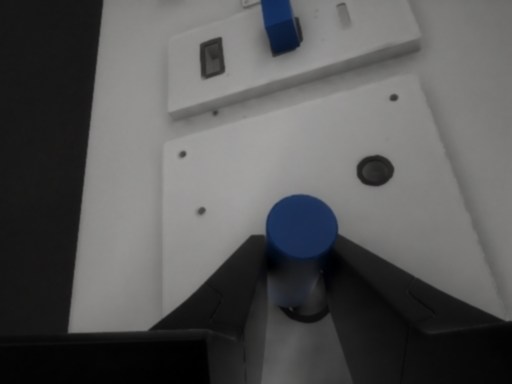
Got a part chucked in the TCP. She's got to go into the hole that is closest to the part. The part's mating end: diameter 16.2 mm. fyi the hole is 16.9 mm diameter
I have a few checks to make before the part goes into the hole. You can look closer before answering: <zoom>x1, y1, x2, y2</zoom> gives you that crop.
<zoom>190, 130, 430, 370</zoom>
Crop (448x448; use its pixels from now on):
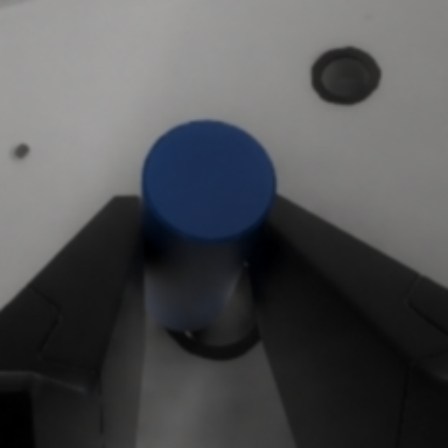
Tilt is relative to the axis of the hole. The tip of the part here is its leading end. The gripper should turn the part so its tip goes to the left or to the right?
So the tip goes to the right.
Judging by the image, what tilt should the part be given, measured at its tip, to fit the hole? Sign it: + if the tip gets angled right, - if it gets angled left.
17°
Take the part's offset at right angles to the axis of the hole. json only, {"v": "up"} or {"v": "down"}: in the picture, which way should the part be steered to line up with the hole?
{"v": "down"}
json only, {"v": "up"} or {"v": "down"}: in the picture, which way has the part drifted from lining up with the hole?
{"v": "up"}
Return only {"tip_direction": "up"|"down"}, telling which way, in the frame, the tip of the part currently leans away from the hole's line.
{"tip_direction": "down"}
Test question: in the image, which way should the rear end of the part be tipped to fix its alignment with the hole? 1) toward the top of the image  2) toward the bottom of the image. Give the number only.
2
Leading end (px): (183, 286)
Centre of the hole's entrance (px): (216, 297)
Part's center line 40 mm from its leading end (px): (201, 206)
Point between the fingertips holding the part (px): (183, 226)
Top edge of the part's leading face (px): (182, 242)
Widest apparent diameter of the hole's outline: 96 px
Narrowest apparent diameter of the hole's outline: 92 px
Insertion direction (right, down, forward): [0.30, 0.40, 0.86]
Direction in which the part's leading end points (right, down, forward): [0.01, 0.47, 0.88]
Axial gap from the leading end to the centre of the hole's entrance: 4.2 mm
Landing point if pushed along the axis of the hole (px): (189, 290)
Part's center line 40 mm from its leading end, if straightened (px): (113, 225)
